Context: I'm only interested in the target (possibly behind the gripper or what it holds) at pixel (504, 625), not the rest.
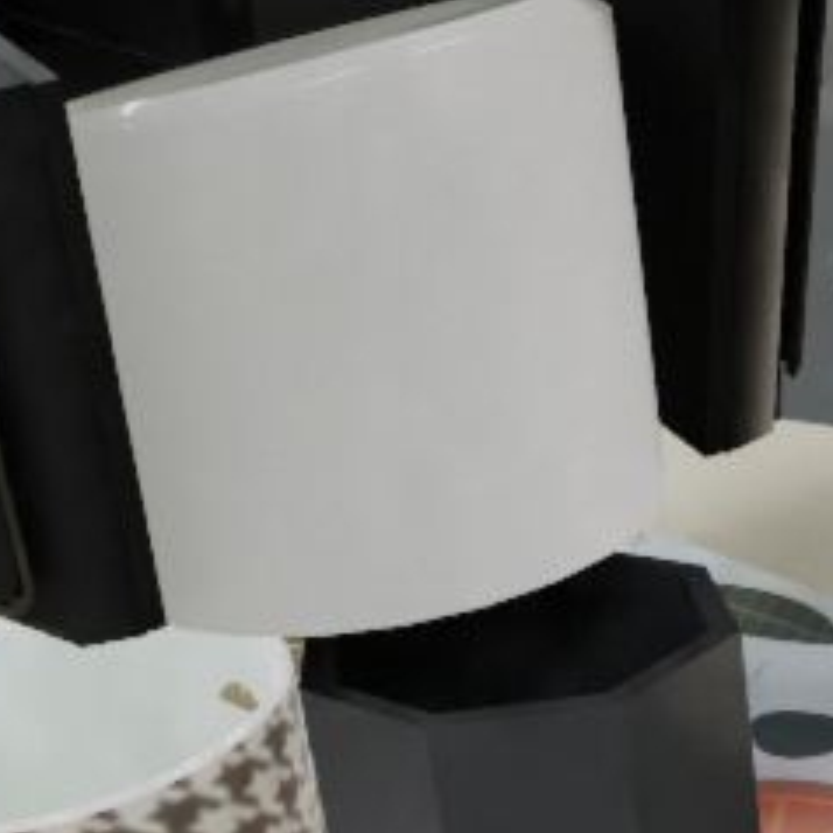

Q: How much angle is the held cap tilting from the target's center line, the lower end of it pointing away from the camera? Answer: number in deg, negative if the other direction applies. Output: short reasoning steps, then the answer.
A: If it were straight, the held cap would be seen about 72° from end-on
It's seen about 70° from end-on
Its tail end leans 72 - 70 = 2° toward the camera, so its lower end points away from the camera
=> 2
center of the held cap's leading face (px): [377, 519]
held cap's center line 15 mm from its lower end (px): [329, 257]
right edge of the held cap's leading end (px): [662, 470]
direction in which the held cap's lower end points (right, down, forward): [0.24, 0.91, 0.33]
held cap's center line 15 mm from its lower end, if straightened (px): [331, 256]
